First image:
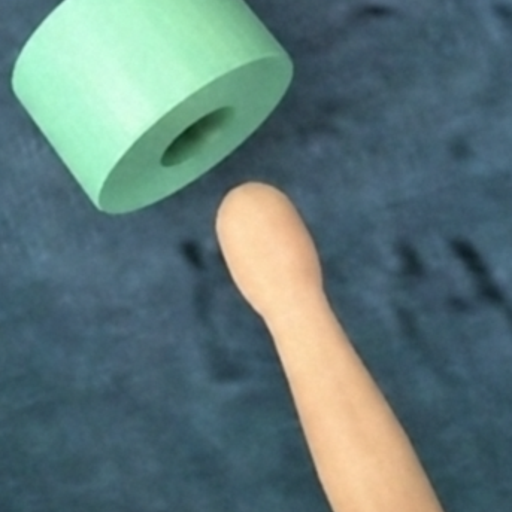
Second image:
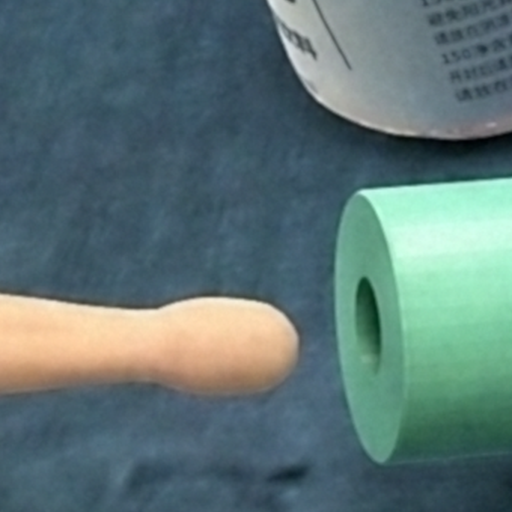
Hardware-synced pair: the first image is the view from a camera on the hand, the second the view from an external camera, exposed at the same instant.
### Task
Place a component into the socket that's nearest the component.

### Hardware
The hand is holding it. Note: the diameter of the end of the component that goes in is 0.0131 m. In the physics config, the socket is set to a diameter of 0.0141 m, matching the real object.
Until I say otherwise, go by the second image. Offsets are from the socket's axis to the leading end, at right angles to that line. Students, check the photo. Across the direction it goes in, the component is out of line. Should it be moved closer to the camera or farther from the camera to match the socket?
Closer
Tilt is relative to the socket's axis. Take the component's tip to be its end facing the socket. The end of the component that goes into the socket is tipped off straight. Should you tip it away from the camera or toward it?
away
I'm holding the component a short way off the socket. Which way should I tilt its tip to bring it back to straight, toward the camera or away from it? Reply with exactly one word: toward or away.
away
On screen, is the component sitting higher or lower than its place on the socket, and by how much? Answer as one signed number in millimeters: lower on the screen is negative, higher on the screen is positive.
-1.8 mm
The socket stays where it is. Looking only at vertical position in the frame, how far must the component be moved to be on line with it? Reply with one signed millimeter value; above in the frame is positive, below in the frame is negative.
+1.8 mm
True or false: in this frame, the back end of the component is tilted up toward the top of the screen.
True
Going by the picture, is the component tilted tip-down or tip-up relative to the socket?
tip-down
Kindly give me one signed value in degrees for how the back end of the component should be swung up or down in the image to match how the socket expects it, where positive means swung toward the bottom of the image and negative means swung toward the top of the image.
+5.7°
